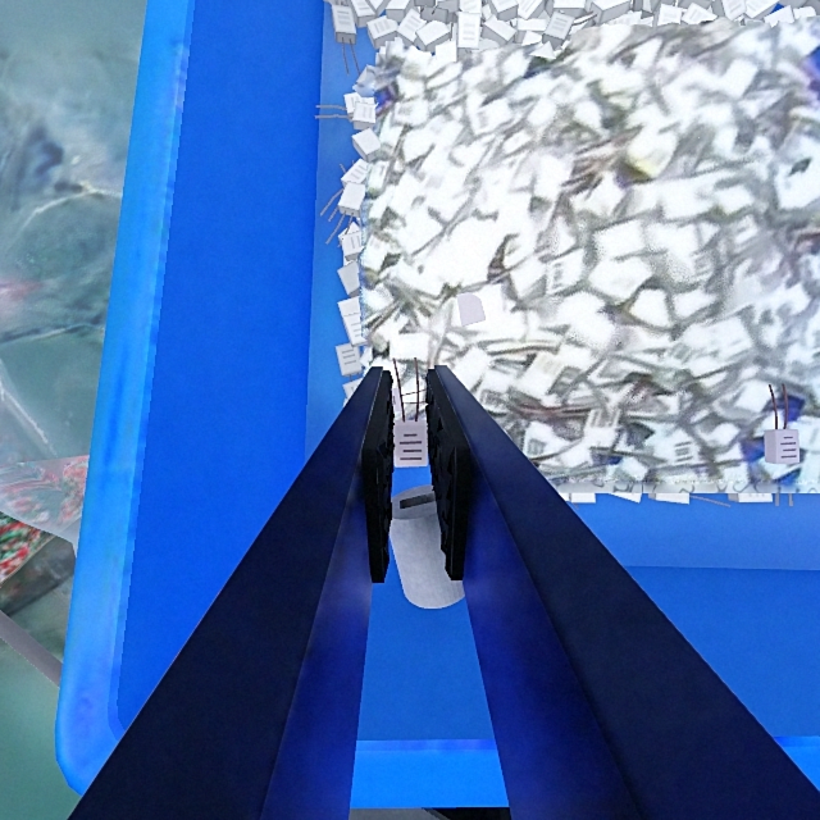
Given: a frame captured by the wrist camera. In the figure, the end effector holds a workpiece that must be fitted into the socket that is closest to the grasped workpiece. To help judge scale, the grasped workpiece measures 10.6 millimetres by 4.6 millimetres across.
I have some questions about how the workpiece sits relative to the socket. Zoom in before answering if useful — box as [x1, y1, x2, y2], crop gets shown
[340, 330, 540, 530]
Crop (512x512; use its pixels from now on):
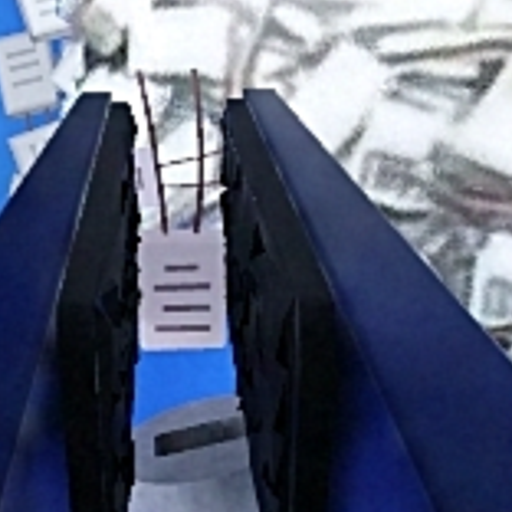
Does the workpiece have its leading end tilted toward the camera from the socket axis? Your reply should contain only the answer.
no
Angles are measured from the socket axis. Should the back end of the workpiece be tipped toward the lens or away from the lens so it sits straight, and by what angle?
Away from the lens, 14°
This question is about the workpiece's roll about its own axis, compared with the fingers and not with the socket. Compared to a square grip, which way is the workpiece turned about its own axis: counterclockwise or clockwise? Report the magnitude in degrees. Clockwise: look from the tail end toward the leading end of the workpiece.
0°
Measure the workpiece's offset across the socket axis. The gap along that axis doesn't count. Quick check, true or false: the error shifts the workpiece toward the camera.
False
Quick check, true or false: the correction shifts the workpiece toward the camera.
True
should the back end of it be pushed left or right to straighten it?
left
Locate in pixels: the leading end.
(182, 341)
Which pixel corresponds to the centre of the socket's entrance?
(203, 434)
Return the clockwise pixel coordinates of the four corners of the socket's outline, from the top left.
(154, 435), (250, 412), (256, 434), (154, 458)
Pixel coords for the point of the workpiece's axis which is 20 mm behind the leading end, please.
(180, 191)
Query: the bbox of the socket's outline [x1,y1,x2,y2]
[154, 412, 256, 458]
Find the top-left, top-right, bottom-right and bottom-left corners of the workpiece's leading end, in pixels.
(141, 333), (223, 330), (226, 349), (140, 352)
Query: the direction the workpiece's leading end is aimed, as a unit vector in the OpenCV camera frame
[0.02, 0.94, 0.35]
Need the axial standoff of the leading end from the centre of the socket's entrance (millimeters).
12
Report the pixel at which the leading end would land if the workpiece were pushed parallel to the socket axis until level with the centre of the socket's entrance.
(204, 428)
